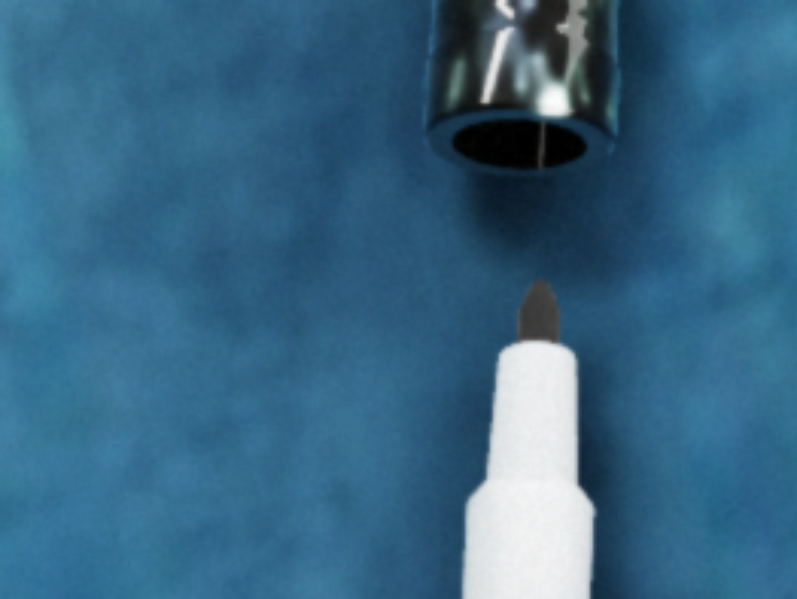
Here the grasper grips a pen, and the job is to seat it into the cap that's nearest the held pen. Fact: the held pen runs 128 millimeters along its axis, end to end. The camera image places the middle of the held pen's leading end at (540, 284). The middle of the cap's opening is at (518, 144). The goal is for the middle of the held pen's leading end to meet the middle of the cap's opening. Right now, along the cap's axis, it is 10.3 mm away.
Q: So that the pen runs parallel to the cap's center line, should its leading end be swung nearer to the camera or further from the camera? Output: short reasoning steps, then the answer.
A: If it were straight, the pen would be seen about 75° from end-on
It's seen about 64° from end-on
Its back end leans 75 - 64 = 11° nearer to the camera, so its leading end points further from the camera
Answer: Nearer
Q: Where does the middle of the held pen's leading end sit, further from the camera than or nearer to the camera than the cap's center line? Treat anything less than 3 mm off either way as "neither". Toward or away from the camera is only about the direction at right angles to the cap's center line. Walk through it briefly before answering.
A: Leading end at (540, 284), cap at (518, 144)
Gap along the axis ≈ 10.3 mm
Pushed straight in, it lands at (547, 154)
Its miss has a component of 8.7 px further from the camera
Scale that way ≈ 4.24 px/mm
Offset = 8.7 / 4.24 = 2.1 mm
Answer: neither
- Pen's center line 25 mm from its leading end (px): (527, 569)
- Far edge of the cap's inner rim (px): (518, 169)
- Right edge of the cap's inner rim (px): (587, 147)
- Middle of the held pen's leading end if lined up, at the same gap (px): (512, 276)
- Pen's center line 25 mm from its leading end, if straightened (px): (526, 581)
